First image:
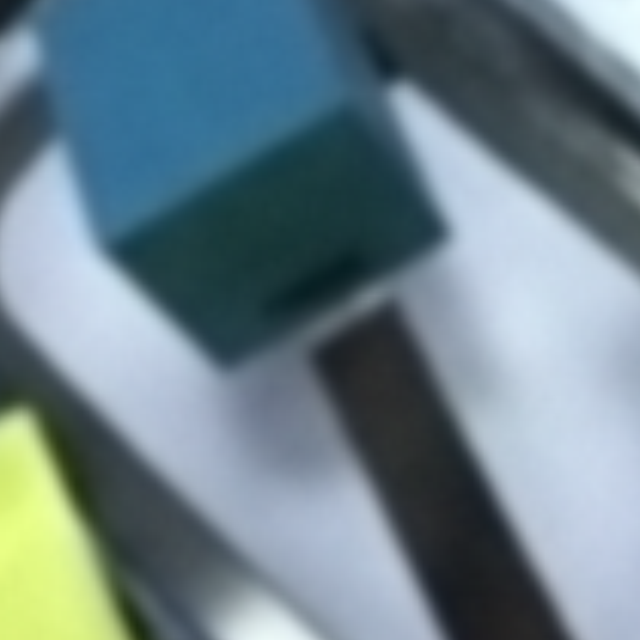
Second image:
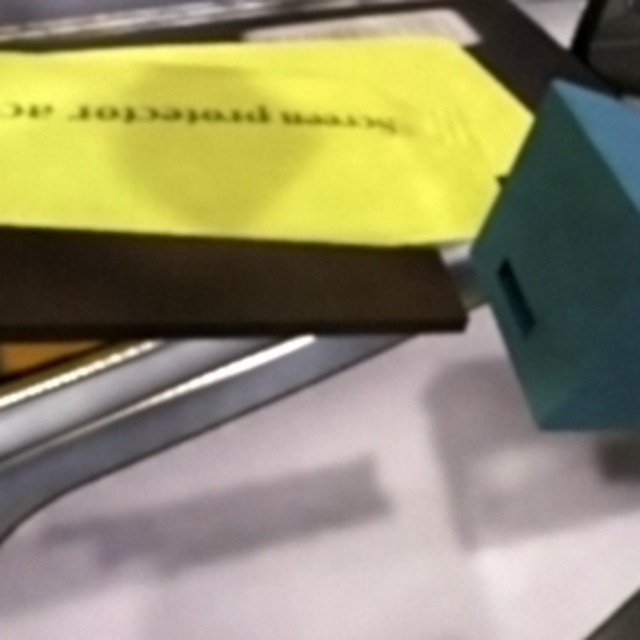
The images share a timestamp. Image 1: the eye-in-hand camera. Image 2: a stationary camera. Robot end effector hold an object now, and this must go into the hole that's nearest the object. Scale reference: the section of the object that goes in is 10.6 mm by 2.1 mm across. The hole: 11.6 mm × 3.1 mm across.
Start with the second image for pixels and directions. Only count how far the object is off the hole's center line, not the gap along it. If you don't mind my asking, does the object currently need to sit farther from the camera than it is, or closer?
farther

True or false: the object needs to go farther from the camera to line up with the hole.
True

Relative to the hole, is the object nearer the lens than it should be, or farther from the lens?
Nearer

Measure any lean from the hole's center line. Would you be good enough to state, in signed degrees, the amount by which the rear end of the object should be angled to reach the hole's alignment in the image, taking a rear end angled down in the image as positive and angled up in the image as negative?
-6°

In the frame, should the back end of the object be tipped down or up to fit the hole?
up

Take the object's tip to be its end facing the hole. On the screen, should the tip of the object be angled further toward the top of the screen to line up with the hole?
No

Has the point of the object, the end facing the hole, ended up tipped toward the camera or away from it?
Toward the camera

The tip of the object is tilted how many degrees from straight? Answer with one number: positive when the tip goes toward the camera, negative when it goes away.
+2°

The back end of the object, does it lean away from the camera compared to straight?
Yes
